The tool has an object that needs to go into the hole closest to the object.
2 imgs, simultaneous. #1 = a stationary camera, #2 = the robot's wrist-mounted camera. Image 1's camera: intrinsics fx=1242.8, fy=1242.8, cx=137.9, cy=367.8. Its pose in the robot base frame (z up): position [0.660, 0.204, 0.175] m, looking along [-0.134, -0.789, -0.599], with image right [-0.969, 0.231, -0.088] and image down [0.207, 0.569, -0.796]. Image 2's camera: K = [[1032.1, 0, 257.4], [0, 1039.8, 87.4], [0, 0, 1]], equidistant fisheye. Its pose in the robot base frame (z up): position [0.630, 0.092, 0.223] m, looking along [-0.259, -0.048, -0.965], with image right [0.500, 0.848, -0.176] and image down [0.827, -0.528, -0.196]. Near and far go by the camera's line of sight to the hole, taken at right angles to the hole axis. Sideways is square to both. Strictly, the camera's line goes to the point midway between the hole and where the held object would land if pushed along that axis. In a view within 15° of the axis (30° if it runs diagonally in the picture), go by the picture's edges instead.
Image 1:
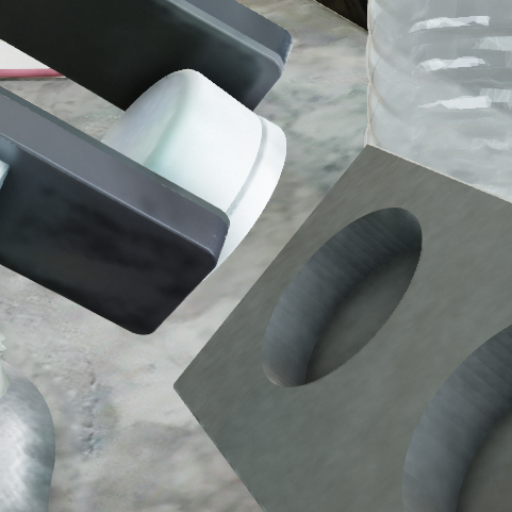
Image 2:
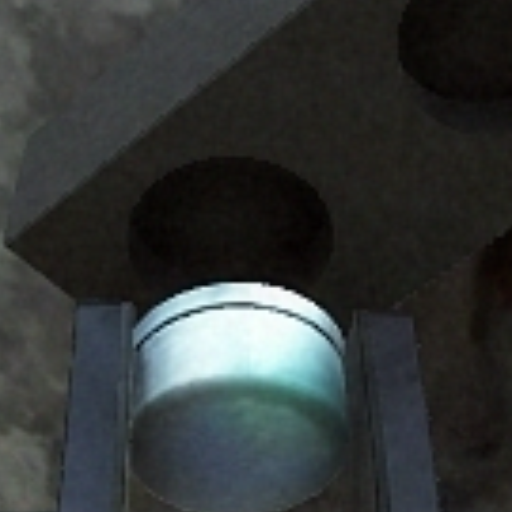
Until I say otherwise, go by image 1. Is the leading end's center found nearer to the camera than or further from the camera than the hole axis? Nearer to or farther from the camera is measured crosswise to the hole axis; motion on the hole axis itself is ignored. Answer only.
further
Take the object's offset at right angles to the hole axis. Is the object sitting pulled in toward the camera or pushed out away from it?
Pushed out away from the camera, 2.0 mm.
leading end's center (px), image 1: [209, 215]
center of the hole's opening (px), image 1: [337, 295]
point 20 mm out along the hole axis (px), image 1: [232, 210]
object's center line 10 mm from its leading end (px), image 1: [153, 170]
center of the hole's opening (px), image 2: [230, 242]
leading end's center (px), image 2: [235, 365]
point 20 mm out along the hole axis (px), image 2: [234, 341]
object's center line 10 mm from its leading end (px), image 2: [238, 424]
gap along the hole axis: 21.3 mm
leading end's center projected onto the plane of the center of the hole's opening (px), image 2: [230, 259]
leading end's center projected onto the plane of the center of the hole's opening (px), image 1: [321, 305]
